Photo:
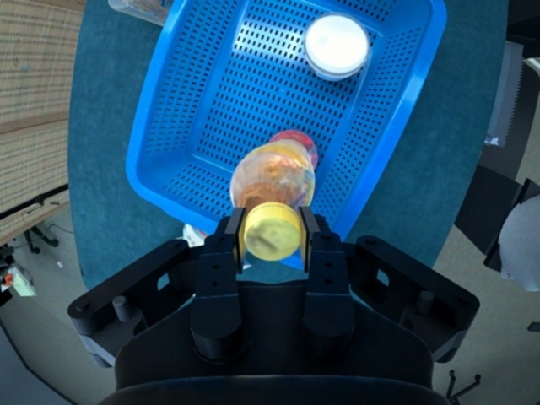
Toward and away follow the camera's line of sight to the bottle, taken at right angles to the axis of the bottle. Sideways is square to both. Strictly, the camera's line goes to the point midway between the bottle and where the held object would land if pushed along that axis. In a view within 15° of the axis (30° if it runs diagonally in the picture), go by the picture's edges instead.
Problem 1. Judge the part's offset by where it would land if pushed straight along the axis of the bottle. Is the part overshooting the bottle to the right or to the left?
right

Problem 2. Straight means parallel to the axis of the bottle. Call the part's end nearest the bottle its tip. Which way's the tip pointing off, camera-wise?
Toward the camera.

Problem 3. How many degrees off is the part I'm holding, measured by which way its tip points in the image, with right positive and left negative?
-12°

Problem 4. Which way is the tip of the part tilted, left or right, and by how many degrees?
Left, 12 degrees

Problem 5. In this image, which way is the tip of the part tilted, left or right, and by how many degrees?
Left, 12 degrees
